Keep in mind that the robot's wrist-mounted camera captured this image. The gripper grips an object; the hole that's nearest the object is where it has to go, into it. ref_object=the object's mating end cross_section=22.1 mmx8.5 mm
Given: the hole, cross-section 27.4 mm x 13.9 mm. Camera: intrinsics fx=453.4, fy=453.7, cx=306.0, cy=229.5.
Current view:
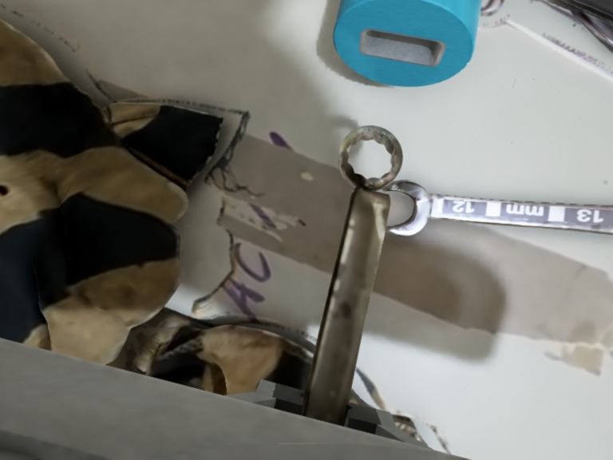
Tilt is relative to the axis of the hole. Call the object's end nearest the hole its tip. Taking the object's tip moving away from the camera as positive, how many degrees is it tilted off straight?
-4°
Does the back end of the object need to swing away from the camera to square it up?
No
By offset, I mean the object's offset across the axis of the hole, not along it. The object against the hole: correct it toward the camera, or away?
toward the camera
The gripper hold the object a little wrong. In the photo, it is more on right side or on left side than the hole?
Left side
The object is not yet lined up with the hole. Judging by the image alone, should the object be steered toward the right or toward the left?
Toward the right
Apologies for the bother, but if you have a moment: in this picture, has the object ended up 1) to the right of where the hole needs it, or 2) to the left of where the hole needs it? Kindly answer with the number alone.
2
